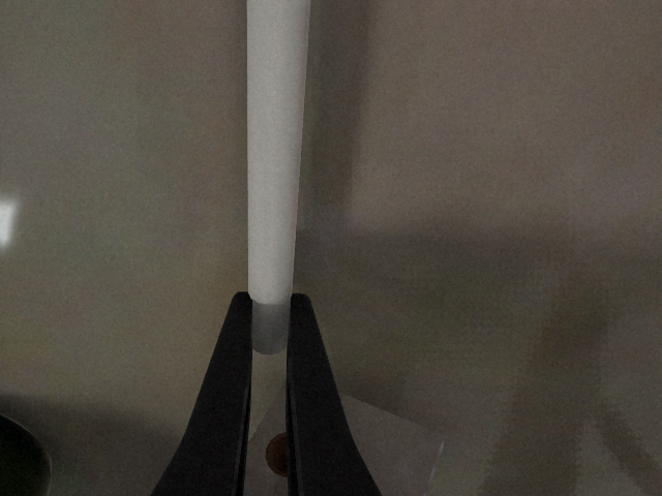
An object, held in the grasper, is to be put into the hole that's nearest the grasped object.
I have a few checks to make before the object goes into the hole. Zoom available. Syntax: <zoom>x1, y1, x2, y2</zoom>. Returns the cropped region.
<zoom>120, 166, 450, 496</zoom>
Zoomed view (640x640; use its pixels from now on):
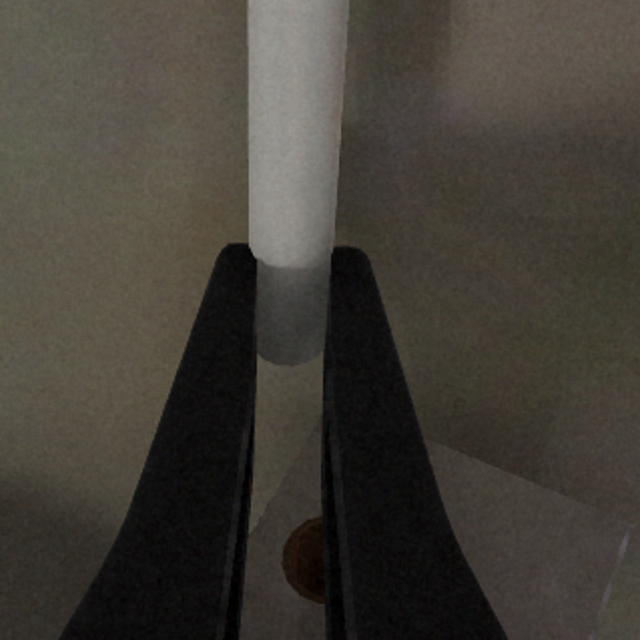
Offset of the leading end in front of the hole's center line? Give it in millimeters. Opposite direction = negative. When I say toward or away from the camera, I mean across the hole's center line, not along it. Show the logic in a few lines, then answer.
Leading end at (288, 338), hole at (330, 558)
Gap along the axis ≈ 38.5 mm
Pushed straight in, it lands at (286, 534)
Its miss has a component of 23.5 px away from the viewer
Scale that way ≈ 7.48 px/mm
Offset = 23.5 / 7.48 = 3.1 mm
So: -3.1
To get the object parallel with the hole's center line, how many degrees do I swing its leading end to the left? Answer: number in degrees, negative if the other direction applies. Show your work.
Leading end at (288, 338)
30 mm back along its center line: (295, 119)
If it were straight, that would be at (291, 119)
The difference has a component of 4.0 px to the right
At about 11.75 px/mm, that's 4.0 / 11.75 = 0.3 mm
Its tail end leans asin(0.3 / 30) = 1° that way, so its leading end points to the left
So: -1
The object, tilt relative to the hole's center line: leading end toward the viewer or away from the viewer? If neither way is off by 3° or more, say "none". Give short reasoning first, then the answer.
Leading end at (288, 338)
30 mm back along its center line: (295, 119)
If it were straight, that would be at (291, 119)
The difference has a component of 0.3 px toward the viewer
At about 7.81 px/mm, that's 0.3 / 7.81 = 0.0 mm
Its tail end leans asin(0.0 / 30) = 0° that way
So: none
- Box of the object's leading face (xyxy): [249, 308, 327, 370]
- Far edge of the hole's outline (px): (331, 521)
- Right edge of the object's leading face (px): (328, 340)
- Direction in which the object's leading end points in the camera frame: [-0.08, 0.72, 0.69]
